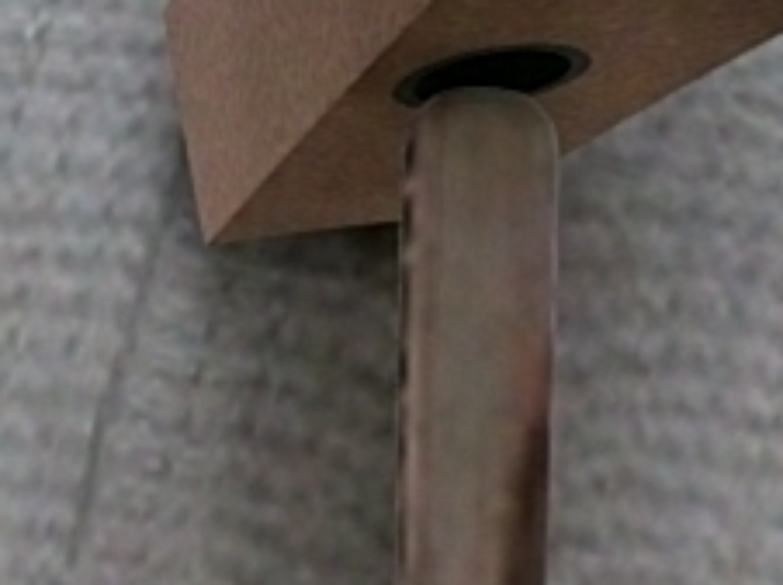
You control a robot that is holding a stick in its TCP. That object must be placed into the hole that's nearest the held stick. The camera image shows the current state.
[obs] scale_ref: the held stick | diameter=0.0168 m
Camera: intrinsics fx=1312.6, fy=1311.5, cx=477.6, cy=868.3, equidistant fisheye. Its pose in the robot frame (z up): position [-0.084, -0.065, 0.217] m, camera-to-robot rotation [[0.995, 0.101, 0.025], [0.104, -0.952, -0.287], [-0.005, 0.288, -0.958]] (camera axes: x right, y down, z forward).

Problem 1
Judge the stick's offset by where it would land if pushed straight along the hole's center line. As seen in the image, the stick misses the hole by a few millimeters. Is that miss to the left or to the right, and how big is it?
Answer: To the left, 1.6 mm
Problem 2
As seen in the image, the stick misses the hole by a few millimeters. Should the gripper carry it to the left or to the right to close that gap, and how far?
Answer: To the right, 1.6 mm
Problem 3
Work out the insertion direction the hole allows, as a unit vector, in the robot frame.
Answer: [-0.28, 0.96, 0.00]
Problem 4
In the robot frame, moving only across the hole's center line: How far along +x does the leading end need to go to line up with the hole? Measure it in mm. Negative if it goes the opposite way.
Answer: 1.5
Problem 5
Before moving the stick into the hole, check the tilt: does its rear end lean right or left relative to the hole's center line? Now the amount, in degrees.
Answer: Left, 12°
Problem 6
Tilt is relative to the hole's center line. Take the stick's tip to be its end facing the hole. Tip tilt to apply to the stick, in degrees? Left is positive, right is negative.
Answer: +12°
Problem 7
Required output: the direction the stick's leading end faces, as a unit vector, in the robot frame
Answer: [-0.08, 1.00, -0.02]
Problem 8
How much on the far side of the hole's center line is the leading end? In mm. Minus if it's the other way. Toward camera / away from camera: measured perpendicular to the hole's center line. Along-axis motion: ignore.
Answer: 0.8
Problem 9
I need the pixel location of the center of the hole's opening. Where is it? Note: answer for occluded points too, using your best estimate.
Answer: [491, 78]
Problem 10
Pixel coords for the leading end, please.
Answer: [482, 102]
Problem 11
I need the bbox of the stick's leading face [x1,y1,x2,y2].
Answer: [418, 83, 545, 120]
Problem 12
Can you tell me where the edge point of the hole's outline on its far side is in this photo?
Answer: [495, 99]
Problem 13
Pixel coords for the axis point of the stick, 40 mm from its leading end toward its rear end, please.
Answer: [473, 455]
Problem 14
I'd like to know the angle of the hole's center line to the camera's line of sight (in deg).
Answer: 73°
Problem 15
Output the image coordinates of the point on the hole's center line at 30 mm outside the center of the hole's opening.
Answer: [543, 335]
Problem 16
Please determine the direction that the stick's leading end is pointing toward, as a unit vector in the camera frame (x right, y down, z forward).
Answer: [0.02, -0.96, -0.27]
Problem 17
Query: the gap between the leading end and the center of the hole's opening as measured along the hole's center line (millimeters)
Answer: 2.4 mm
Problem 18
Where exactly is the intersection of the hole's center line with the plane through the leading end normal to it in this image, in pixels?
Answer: [495, 97]
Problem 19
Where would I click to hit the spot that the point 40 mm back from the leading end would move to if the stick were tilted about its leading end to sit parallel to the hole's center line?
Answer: [549, 449]
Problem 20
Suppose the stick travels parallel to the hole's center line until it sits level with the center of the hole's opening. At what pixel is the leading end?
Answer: [477, 82]
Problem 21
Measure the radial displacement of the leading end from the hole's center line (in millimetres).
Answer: 1.8 mm
